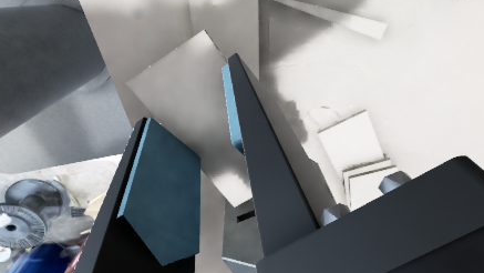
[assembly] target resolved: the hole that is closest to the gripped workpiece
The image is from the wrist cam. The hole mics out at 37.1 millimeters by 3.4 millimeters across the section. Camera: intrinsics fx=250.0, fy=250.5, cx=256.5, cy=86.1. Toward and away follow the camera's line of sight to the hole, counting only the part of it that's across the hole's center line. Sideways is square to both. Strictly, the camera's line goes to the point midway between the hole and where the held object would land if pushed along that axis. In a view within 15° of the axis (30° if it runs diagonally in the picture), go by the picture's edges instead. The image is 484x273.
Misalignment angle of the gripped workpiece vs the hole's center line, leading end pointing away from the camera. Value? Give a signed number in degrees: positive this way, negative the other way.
-5
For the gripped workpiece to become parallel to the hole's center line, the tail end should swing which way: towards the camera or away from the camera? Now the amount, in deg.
5° towards
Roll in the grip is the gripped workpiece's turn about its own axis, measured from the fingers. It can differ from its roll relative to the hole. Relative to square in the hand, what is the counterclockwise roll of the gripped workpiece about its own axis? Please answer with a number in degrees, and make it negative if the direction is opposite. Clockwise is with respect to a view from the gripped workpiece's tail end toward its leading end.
1
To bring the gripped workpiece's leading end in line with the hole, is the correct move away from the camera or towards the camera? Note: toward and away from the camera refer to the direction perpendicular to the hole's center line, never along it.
Towards
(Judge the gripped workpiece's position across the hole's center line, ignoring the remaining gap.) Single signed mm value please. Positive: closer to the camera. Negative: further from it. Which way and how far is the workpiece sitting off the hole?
-4
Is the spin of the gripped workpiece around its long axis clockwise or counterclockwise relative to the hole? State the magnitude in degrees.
0°
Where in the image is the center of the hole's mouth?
(274, 205)
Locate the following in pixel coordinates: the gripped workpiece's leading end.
(267, 187)
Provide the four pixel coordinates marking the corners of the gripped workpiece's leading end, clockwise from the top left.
(234, 203), (300, 166), (302, 169), (234, 207)
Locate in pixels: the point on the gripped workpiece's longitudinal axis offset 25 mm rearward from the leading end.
(236, 147)
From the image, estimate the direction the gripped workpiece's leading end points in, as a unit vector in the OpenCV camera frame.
[0.54, 0.79, 0.30]
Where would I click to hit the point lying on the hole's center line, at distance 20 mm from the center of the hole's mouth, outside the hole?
(256, 173)
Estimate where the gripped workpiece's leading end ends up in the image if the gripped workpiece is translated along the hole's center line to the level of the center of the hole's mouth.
(273, 197)
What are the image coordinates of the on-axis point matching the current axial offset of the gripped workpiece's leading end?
(268, 194)
